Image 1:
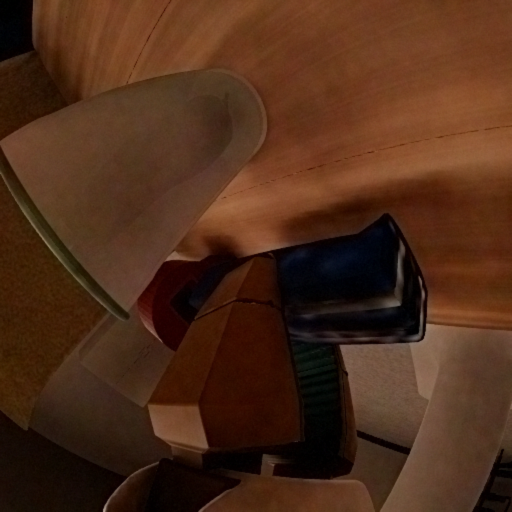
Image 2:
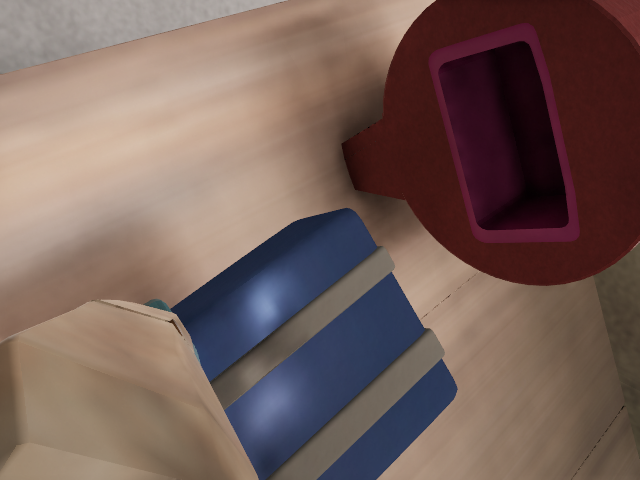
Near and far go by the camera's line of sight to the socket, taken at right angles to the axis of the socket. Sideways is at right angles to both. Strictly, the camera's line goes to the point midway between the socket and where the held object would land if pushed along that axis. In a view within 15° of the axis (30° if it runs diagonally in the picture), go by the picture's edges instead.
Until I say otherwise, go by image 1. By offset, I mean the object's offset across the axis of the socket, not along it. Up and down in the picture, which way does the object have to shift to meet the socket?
Down

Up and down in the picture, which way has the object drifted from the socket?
Up

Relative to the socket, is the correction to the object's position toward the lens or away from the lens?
Away from the lens

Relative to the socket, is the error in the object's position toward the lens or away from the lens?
Toward the lens

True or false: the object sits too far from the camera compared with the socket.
False

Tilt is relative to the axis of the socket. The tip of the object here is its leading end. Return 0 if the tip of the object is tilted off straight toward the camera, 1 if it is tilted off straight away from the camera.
1

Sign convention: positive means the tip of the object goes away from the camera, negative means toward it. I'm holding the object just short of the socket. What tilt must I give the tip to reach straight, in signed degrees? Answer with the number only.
-6

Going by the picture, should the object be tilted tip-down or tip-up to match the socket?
tip-up

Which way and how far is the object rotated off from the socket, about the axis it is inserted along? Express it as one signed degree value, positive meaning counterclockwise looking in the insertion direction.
+9°

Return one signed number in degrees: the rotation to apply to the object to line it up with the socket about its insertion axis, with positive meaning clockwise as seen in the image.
9
